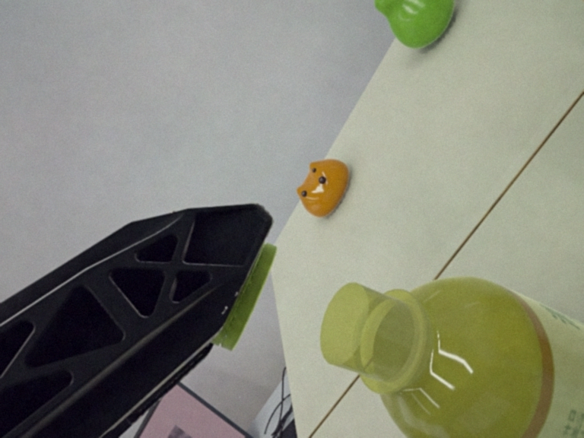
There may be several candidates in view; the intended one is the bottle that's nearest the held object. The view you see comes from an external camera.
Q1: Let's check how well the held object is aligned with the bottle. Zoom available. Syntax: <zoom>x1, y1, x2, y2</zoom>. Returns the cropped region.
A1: <zoom>180, 190, 420, 430</zoom>
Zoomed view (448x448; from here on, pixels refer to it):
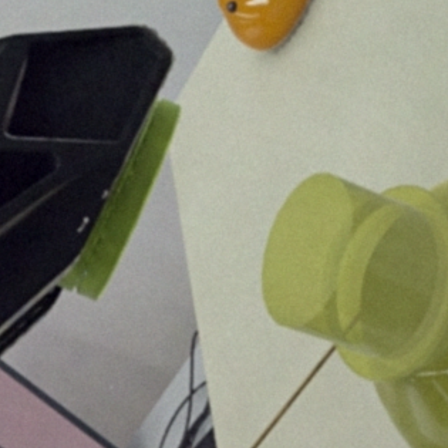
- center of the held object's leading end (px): [141, 201]
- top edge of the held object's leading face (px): [182, 107]
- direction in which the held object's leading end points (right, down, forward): [0.91, 0.41, 0.05]
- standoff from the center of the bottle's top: 27.1 mm
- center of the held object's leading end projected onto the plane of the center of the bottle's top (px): [299, 257]
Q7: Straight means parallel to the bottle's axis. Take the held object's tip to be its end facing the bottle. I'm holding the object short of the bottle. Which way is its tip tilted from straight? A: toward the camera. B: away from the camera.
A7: A
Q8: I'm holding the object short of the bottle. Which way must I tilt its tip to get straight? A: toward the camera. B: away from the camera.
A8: B
